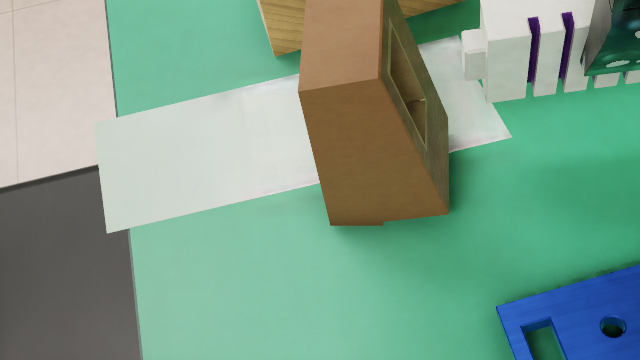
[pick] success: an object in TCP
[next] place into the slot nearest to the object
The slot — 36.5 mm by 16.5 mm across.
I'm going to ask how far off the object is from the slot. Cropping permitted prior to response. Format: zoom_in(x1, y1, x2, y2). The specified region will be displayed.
zoom_in(350, 0, 640, 290)
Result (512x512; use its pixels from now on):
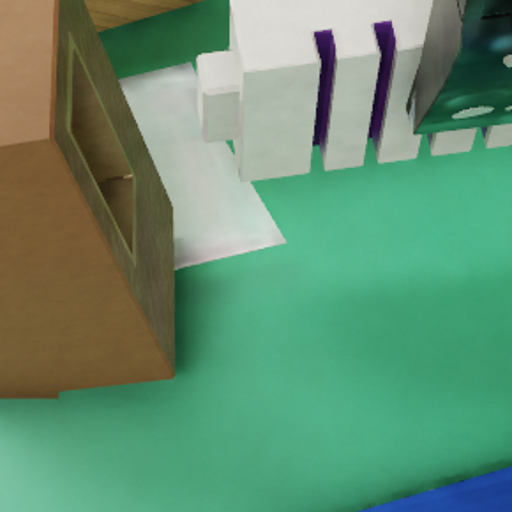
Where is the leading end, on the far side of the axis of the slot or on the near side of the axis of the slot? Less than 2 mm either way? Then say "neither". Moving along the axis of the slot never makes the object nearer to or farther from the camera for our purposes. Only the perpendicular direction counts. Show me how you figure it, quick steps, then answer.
Leading end at [199, 100], slot at [104, 154]
Gap along the axis ≈ 15.1 mm
Pushed straight in, it lands at [110, 115]
Its miss has a component of 12.8 px to the far side
Scale that way ≈ 1.34 px/mm
Offset = 12.8 / 1.34 = 9.6 mm
Answer: Far side
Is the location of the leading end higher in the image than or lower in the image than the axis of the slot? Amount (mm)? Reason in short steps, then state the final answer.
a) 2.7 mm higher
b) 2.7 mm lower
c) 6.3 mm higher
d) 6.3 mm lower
Leading end at [199, 100], slot at [104, 154]
Gap along the axis ≈ 15.1 mm
Pushed straight in, it lands at [110, 115]
Its miss has a component of 38.2 px toward the top of the picture
Scale that way ≈ 6.09 px/mm
Offset = 38.2 / 6.09 = 6.3 mm
Answer: c
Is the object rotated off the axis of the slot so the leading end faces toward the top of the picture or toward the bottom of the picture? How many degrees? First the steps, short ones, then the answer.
Leading end at [199, 100]
30 mm back along its center line: [384, 73]
If it were straight, that would be at [387, 68]
The difference has a component of 4.2 px toward the bottom of the picture
At about 6.27 px/mm, that's 4.2 / 6.27 = 0.7 mm
Its back end leans asin(0.7 / 30) = 1° that way, so its leading end points toward the top of the picture
Answer: Up, 1°
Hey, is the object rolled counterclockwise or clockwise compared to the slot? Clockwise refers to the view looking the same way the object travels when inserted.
Counterclockwise
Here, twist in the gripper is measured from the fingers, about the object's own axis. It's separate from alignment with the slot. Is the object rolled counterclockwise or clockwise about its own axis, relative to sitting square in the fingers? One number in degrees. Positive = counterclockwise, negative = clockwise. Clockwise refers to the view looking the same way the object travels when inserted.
8
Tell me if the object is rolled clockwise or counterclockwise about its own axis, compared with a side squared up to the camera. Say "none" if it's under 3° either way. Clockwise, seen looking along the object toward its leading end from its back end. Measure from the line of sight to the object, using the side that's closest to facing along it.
Clockwise
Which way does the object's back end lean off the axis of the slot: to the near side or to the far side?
Far side
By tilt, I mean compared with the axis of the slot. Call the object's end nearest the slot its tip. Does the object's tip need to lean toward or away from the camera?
It needs to lean away from the camera.
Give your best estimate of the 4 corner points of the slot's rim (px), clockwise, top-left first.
[73, 45], [132, 175], [132, 255], [71, 131]
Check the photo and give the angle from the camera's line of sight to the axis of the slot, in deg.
77°
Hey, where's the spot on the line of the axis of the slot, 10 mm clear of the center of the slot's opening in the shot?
[164, 145]
